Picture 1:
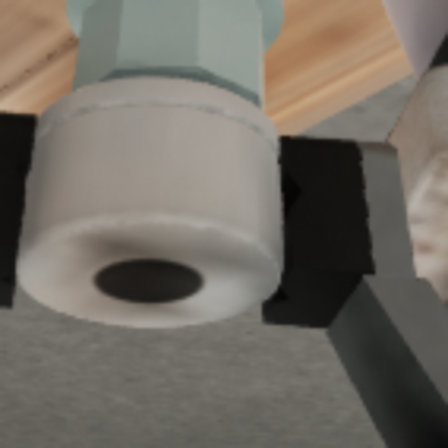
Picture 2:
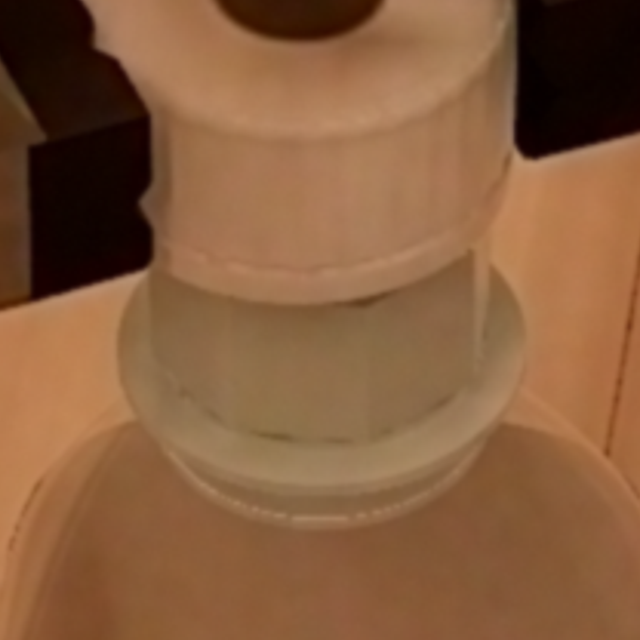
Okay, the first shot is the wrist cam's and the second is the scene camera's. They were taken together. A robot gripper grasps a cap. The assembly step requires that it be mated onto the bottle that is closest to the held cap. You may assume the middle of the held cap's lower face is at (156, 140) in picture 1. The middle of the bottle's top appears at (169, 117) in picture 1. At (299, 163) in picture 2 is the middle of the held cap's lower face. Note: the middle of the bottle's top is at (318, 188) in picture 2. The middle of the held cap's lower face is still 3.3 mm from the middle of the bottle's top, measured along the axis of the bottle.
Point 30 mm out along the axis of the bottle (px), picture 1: (153, 372)
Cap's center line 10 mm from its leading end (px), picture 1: (152, 218)
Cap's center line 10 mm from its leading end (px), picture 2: (299, 61)
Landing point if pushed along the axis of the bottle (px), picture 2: (300, 195)
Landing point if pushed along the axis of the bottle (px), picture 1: (157, 117)
